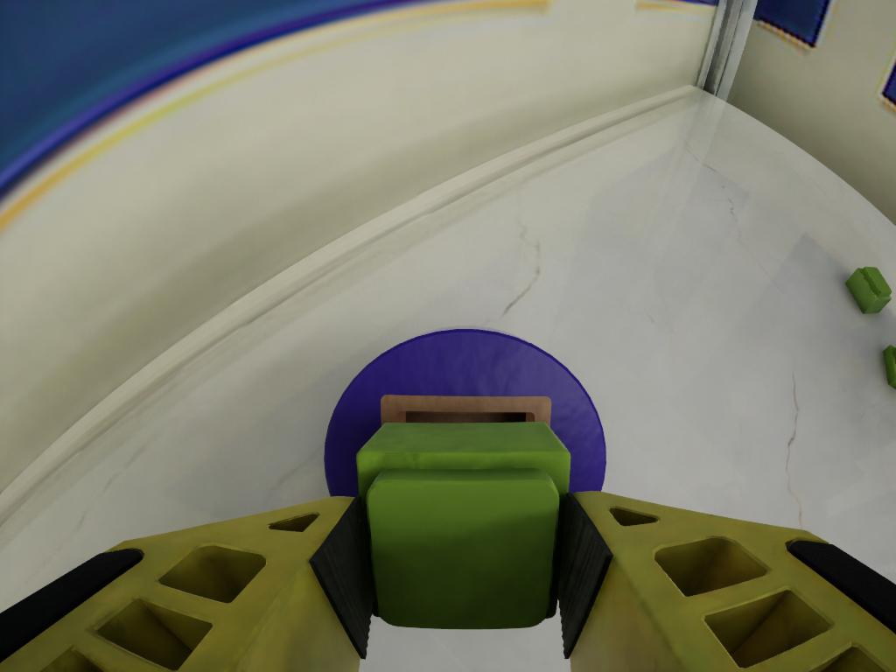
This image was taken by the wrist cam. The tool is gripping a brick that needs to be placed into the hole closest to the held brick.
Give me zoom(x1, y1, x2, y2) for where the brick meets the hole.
zoom(270, 280, 620, 630)
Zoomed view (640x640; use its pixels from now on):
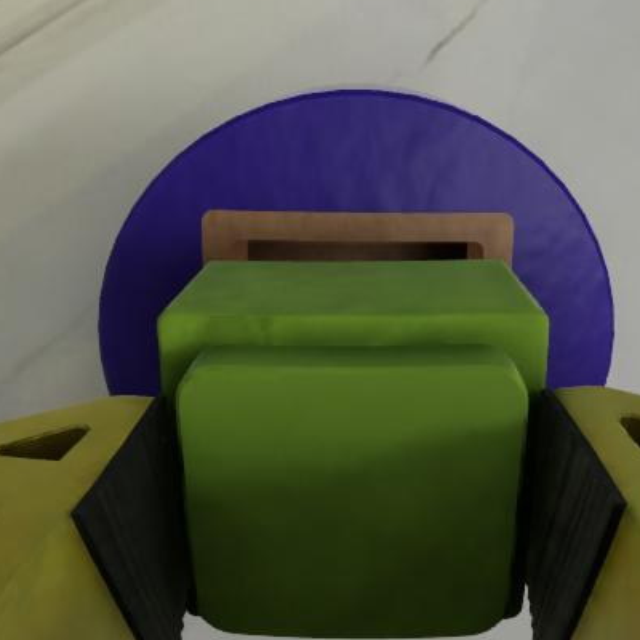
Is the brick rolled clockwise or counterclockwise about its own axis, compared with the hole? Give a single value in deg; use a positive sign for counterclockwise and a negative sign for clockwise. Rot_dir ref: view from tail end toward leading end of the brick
1.2
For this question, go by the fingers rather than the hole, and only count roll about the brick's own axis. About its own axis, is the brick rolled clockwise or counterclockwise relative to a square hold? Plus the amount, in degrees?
0.5° clockwise
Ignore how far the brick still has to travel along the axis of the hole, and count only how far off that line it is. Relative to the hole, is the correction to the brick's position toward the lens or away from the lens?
Away from the lens
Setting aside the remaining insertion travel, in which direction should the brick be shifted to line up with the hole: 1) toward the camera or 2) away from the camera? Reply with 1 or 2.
2
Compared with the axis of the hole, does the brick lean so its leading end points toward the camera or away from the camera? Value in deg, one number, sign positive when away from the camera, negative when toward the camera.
3.1
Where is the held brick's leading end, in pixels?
(355, 401)
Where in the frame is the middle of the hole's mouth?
(355, 358)
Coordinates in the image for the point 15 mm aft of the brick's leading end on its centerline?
(353, 466)
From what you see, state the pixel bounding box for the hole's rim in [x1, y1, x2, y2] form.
[230, 239, 484, 460]
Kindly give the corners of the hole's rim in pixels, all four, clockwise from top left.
(230, 239), (484, 241), (469, 460), (238, 457)
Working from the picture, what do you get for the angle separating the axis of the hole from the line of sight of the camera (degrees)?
23.7
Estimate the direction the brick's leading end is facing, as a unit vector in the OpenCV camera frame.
[0.05, -0.02, 1.00]
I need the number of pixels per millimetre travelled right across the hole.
7.4
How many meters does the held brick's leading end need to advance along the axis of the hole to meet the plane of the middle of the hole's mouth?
0.0208 m
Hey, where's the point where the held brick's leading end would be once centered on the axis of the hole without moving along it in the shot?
(354, 432)
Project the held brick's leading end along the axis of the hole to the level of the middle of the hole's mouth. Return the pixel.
(356, 332)
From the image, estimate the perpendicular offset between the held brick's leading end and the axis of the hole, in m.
0.0040
